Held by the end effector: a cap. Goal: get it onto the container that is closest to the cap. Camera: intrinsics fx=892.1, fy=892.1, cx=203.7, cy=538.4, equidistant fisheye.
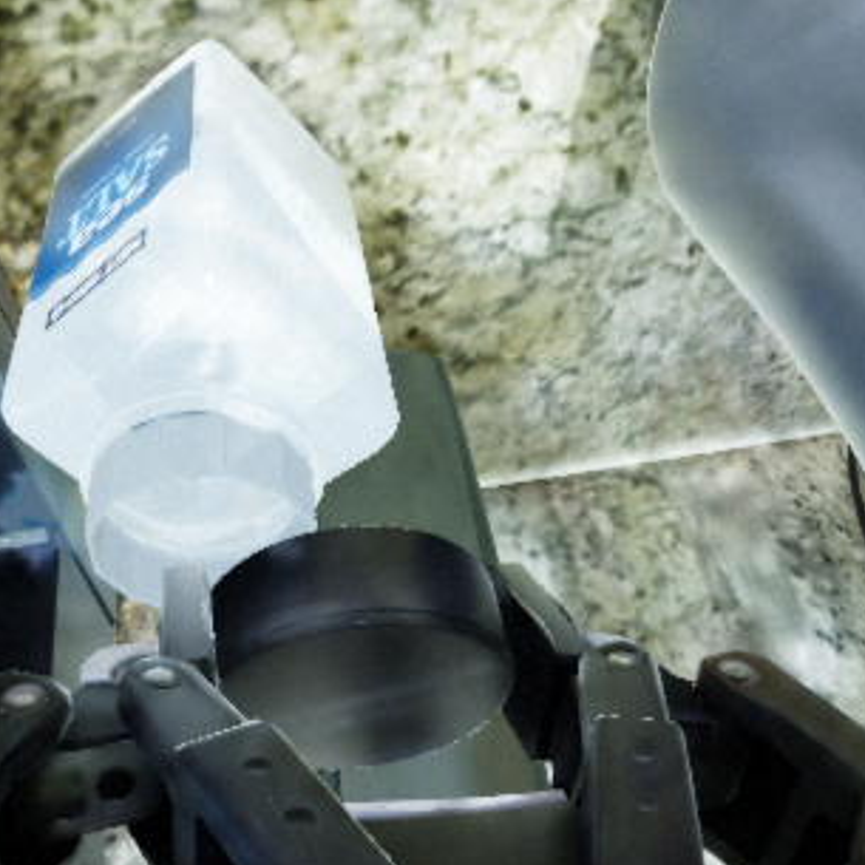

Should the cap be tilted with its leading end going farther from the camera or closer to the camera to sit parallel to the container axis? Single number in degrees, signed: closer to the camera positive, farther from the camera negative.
0
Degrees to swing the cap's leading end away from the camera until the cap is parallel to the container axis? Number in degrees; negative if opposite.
0
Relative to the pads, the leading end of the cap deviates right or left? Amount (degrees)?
0°
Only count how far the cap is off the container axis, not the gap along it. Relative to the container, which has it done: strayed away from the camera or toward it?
toward
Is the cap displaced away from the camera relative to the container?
No
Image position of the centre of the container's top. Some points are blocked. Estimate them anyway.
[202, 549]
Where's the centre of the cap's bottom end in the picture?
[348, 617]
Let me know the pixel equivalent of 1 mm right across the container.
4.7
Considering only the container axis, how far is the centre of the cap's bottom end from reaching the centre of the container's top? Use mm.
25.5 mm
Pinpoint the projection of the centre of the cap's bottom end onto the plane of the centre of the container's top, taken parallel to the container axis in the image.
[335, 510]
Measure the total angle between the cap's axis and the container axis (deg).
0°
